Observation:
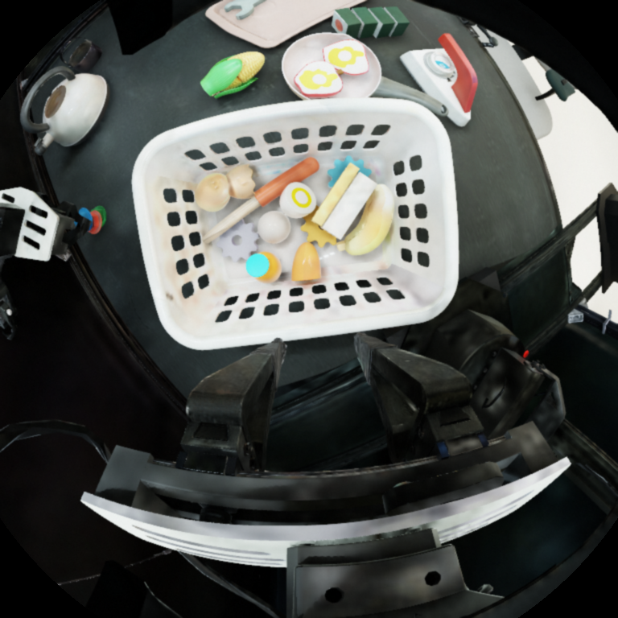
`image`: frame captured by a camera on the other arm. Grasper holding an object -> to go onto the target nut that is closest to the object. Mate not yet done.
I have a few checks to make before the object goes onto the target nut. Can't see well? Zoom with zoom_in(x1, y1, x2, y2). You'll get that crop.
zoom_in(40, 160, 140, 260)
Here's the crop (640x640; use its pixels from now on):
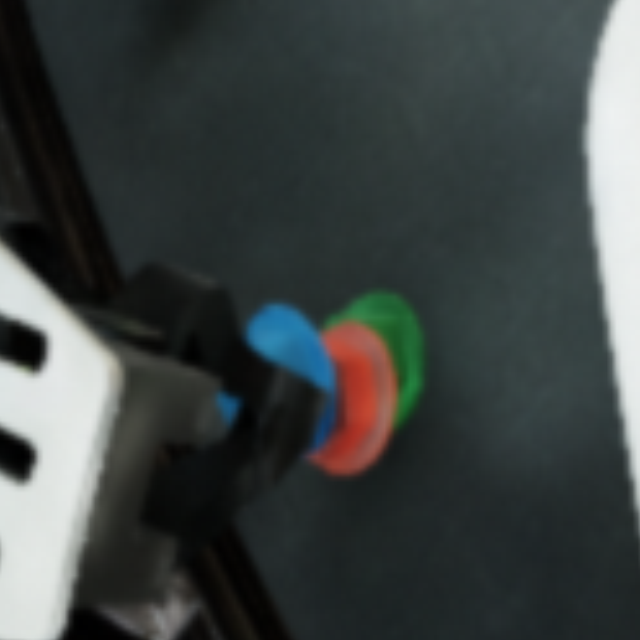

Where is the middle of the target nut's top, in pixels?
[310, 403]

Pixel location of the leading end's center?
[290, 380]

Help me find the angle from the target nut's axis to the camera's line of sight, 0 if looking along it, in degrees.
46

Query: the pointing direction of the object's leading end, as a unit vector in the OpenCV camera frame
[0.08, -0.57, 0.82]

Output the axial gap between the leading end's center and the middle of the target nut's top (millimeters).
8.7

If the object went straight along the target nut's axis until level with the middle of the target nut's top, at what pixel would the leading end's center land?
[317, 377]

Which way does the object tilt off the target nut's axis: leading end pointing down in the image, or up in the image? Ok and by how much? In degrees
16° up

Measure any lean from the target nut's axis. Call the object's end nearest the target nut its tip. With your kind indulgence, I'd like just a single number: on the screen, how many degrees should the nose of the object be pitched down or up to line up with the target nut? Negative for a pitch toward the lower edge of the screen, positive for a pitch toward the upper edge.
-16°

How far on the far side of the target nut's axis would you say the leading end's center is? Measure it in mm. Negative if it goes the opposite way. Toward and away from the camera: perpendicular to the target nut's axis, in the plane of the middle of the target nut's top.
-2.3

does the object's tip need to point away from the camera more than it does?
yes

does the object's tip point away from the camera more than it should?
no

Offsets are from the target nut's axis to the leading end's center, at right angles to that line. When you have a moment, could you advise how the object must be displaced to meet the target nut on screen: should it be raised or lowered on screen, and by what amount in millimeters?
Lowered, 5.4 mm
